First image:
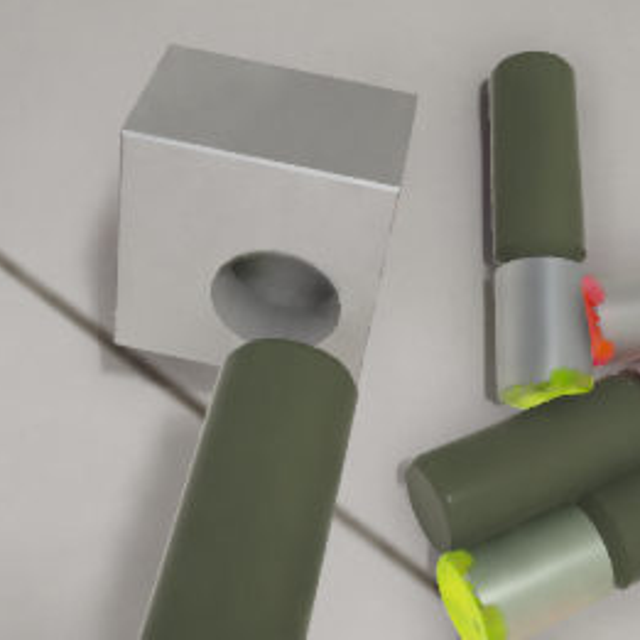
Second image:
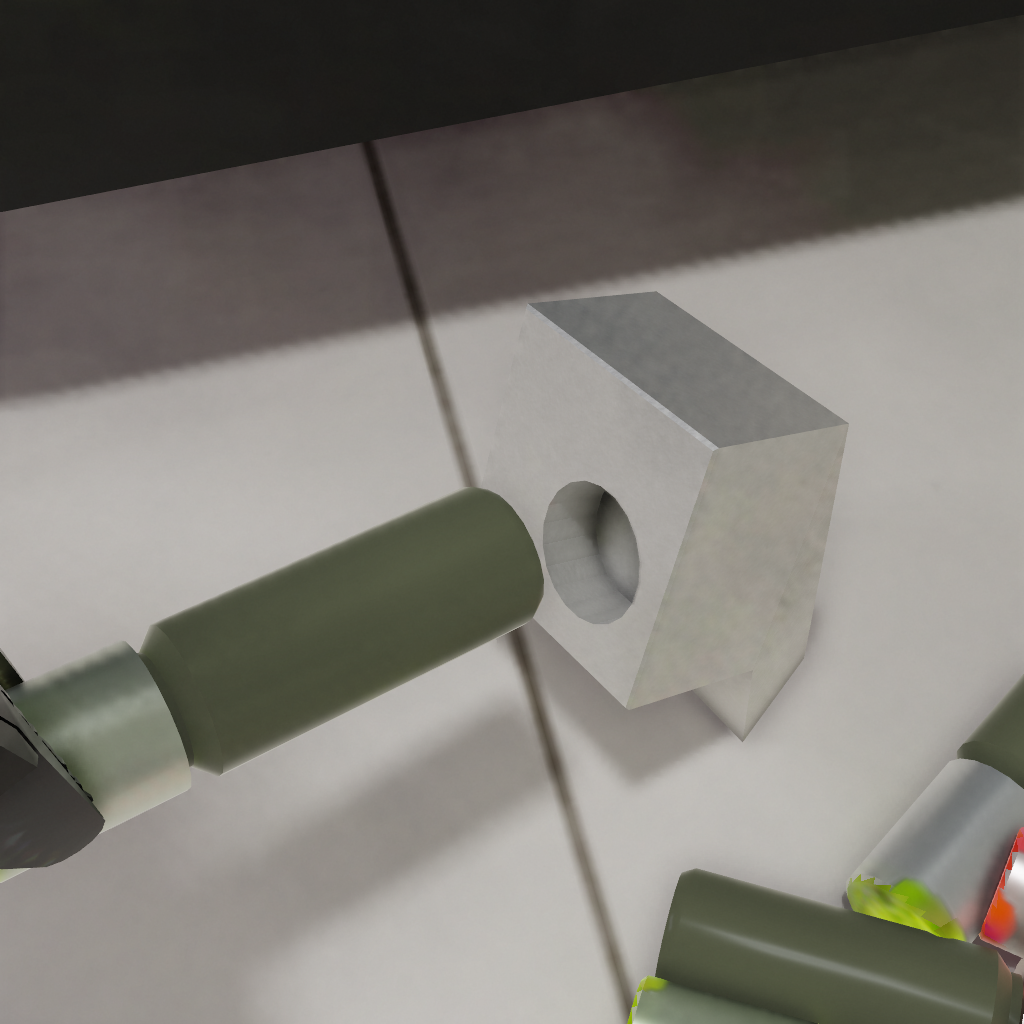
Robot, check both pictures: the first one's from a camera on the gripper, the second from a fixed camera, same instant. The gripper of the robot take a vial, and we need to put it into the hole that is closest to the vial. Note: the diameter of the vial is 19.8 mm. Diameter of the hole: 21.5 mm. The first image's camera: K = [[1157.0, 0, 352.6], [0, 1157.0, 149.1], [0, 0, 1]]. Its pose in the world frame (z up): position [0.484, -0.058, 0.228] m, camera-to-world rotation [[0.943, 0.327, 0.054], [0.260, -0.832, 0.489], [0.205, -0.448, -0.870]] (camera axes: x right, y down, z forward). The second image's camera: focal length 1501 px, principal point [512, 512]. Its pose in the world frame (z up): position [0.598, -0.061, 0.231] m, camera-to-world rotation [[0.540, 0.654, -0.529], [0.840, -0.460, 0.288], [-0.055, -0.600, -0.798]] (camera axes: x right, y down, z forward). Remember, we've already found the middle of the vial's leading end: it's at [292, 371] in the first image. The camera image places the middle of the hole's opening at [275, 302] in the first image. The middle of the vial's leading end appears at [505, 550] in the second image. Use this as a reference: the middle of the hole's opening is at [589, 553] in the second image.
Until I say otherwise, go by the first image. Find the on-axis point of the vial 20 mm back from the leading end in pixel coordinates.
[258, 504]
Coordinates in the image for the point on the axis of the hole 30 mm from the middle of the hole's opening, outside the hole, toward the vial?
[232, 443]
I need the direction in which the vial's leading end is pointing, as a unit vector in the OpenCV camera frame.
[0.19, -0.76, 0.63]
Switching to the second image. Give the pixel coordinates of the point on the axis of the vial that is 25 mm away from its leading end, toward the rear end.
[342, 626]
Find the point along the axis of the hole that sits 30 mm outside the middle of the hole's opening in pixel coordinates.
[424, 591]
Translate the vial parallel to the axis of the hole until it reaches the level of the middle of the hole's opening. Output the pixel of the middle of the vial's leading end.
[632, 522]
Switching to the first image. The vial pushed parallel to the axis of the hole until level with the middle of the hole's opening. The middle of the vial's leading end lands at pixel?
[320, 266]
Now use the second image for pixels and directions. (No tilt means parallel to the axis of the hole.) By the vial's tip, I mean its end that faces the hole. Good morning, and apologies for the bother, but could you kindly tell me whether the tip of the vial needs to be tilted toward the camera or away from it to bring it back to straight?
Away
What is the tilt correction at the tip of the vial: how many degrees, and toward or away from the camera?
11.2° away from the camera
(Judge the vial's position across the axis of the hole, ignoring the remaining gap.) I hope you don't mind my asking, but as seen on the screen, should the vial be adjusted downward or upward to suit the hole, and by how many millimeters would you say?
Downward, 3.0 mm
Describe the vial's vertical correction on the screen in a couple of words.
Move it down
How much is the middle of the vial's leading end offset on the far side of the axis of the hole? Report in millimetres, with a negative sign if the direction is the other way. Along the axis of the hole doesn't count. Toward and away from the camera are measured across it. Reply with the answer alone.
-11.0
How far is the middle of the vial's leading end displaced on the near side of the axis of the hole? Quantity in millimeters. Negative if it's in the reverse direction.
11.0
